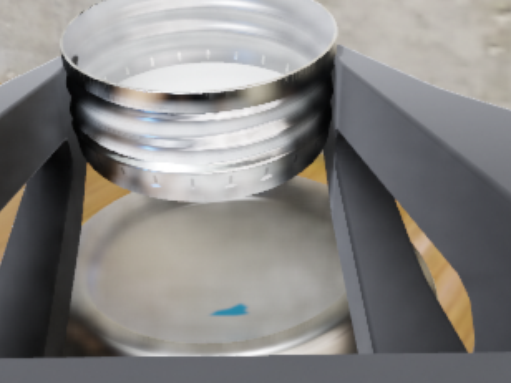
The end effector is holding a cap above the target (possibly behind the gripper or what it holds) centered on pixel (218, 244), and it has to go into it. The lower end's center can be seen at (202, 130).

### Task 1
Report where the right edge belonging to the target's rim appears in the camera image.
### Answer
(359, 228)

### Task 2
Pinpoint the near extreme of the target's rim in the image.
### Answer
(230, 339)

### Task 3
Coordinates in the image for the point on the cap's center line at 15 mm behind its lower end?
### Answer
(197, 40)

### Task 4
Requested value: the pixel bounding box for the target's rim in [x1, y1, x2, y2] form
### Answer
[79, 176, 361, 339]

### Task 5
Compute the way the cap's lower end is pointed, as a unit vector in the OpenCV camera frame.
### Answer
[0.07, 0.89, 0.45]

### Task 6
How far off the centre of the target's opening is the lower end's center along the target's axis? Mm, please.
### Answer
20 mm

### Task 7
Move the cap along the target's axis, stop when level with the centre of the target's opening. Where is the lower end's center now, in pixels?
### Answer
(216, 242)

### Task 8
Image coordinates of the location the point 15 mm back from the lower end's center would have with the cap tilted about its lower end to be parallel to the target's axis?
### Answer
(191, 36)

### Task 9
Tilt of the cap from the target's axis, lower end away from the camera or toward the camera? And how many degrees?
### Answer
away, 7 deg

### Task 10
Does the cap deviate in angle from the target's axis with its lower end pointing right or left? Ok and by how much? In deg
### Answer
left, 3 deg

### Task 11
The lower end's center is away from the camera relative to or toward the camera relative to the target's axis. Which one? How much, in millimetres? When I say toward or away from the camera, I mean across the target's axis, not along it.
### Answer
0 mm
